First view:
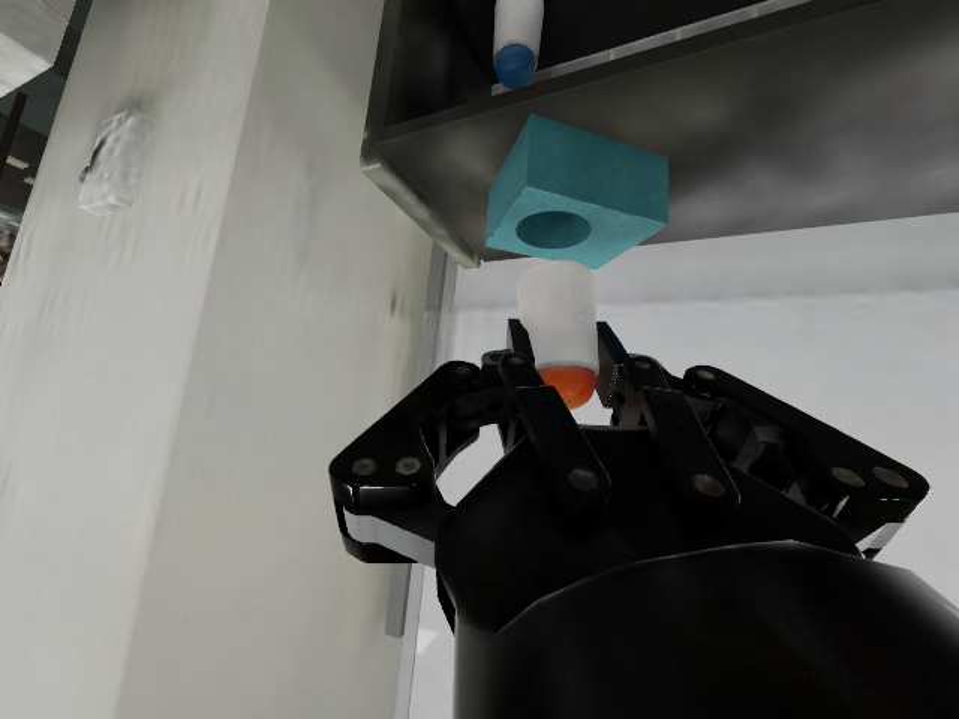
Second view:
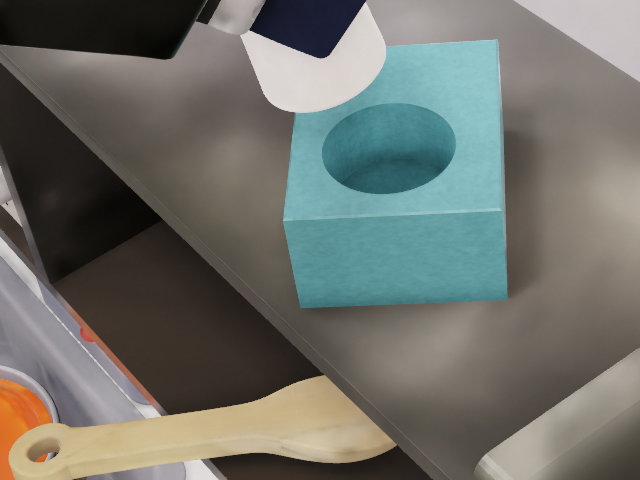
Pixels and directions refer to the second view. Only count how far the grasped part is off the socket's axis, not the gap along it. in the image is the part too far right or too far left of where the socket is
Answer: too far left
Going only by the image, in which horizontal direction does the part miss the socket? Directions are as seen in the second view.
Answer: Leftward
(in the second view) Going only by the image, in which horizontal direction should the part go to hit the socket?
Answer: Rightward
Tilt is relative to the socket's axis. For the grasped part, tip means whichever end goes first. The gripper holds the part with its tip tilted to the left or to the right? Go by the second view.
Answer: The tip is tilted to the right.
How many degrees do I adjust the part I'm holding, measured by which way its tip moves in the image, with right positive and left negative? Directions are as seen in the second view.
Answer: -12°
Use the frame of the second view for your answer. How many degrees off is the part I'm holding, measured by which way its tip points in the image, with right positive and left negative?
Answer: 12°
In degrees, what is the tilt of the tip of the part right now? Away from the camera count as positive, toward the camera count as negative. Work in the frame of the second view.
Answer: -2°
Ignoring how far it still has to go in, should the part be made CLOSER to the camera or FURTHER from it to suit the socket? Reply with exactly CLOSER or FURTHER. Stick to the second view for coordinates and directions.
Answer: FURTHER
